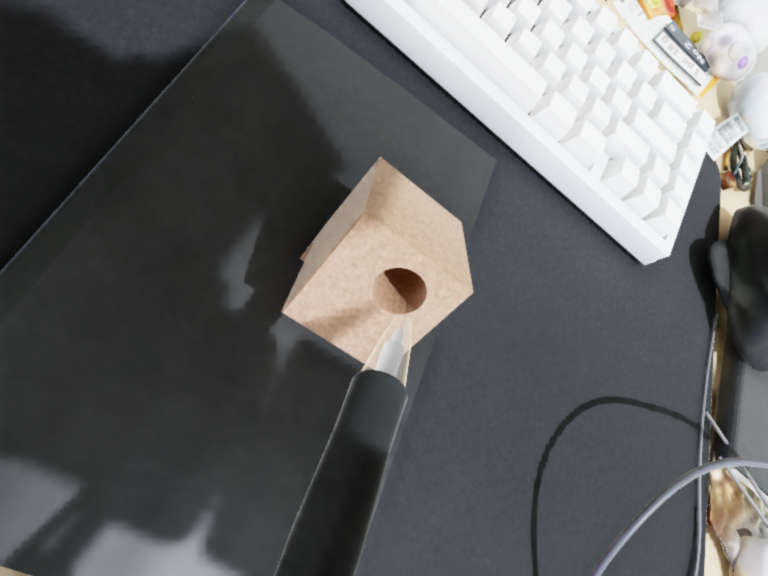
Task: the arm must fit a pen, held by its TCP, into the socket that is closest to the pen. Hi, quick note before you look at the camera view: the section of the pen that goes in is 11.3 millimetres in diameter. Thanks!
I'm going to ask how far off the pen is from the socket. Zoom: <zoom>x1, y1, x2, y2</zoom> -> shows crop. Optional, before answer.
<zoom>290, 250, 550, 510</zoom>
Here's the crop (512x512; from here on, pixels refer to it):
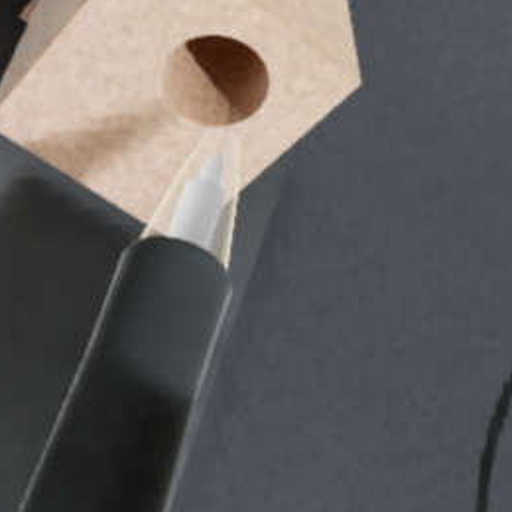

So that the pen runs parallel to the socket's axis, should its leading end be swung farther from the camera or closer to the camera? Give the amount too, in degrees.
14° farther

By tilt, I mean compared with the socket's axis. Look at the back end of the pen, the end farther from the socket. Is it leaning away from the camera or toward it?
Away

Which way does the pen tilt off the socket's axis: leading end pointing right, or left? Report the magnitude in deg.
12° right
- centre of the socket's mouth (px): (214,82)
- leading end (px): (223,138)
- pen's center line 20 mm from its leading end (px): (170,293)
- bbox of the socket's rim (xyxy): [160, 35, 269, 126]
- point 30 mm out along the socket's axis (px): (198,258)

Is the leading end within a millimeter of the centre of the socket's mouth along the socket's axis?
no
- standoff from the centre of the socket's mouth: 11.3 mm
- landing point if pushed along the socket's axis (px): (227,83)
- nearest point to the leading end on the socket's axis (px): (209,138)
